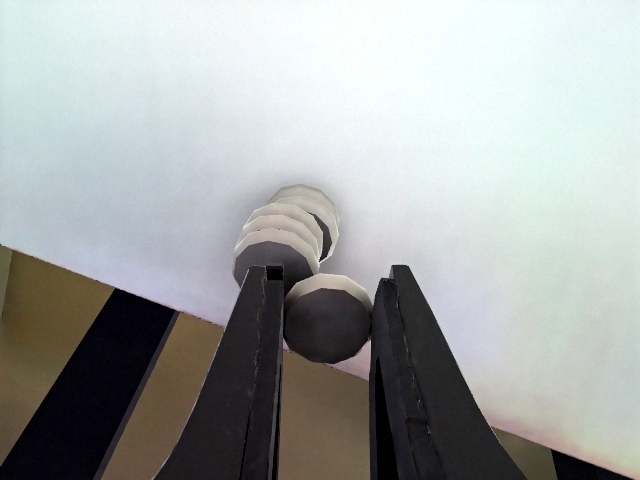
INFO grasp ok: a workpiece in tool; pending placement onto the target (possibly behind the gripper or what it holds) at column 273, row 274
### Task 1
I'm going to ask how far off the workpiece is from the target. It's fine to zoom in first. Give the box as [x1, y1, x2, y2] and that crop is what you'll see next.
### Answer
[180, 90, 520, 430]
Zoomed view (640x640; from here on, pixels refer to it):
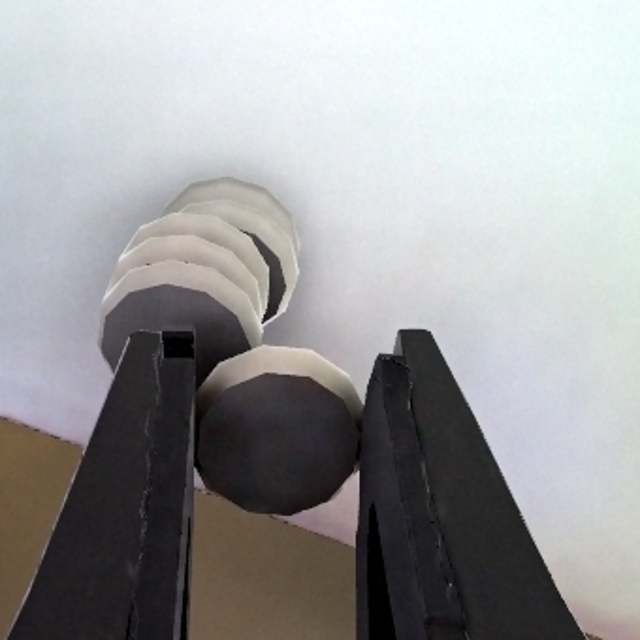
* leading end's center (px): (276, 421)
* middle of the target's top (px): (175, 347)
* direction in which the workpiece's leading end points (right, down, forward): [-0.02, -0.36, 0.93]
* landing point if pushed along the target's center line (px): (285, 369)

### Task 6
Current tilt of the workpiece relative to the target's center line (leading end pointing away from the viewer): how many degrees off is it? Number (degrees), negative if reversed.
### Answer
13

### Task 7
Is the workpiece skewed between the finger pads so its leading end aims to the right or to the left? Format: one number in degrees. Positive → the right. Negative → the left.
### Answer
0

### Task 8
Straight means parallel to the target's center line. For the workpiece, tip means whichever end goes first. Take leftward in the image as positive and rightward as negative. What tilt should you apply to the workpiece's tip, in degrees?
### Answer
-5°

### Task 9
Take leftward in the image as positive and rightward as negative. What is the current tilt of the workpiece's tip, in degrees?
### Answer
5°
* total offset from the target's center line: 10.8 mm
